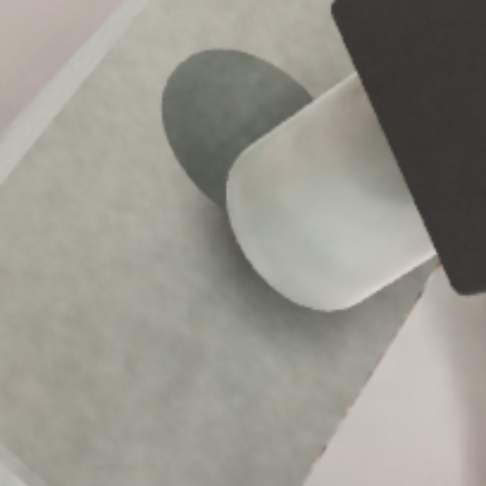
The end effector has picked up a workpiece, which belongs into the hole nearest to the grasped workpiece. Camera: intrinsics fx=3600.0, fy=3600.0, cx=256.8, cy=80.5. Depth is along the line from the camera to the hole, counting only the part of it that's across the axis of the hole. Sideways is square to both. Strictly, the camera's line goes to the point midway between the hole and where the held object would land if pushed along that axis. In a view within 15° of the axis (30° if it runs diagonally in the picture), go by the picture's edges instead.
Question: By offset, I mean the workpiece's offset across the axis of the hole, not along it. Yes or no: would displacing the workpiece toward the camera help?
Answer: No
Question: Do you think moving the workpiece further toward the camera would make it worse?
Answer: Yes
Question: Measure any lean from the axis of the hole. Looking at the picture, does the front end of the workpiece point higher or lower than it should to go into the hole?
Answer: higher
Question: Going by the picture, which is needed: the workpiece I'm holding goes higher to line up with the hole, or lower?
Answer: higher
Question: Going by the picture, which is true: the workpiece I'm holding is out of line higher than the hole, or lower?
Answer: lower
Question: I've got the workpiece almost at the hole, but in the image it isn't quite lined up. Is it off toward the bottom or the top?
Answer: bottom
